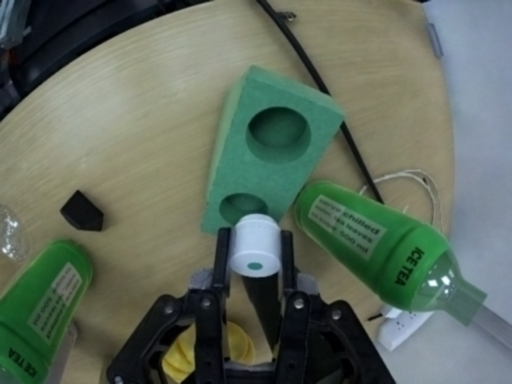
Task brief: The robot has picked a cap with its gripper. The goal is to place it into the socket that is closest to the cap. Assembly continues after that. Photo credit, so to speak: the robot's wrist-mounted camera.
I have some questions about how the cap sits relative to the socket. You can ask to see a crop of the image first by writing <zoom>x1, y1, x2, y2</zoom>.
<zoom>160, 120, 320, 280</zoom>
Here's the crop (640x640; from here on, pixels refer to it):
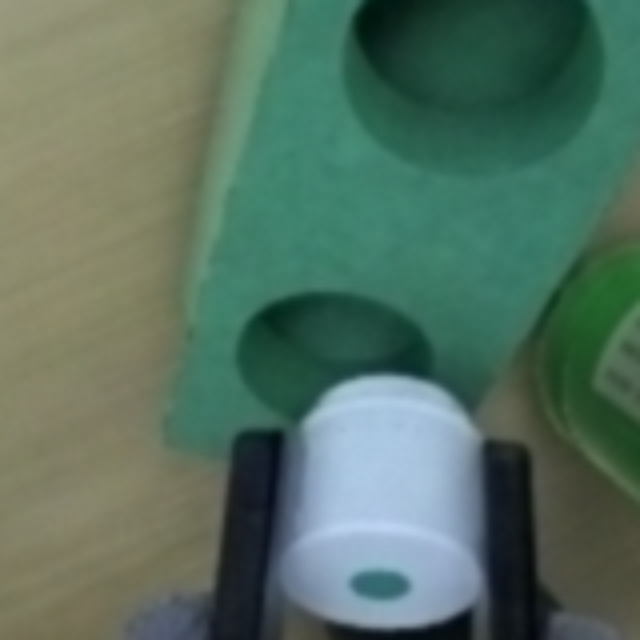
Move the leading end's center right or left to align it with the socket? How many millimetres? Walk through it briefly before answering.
Leading end at [389, 428], socket at [335, 366]
Gap along the axis ≈ 11.3 mm
Pushed straight in, it lands at [392, 376]
Its miss has a component of 58.3 px right
Scale that way ≈ 5.96 px/mm
Offset = 58.3 / 5.96 = 9.8 mm
Final answer: left, 9.8 mm
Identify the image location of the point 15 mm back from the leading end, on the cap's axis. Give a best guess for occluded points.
[385, 505]
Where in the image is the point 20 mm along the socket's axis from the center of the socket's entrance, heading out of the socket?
[323, 461]
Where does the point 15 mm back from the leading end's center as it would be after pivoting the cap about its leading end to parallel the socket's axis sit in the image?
[384, 506]
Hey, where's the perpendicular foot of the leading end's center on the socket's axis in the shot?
[328, 418]
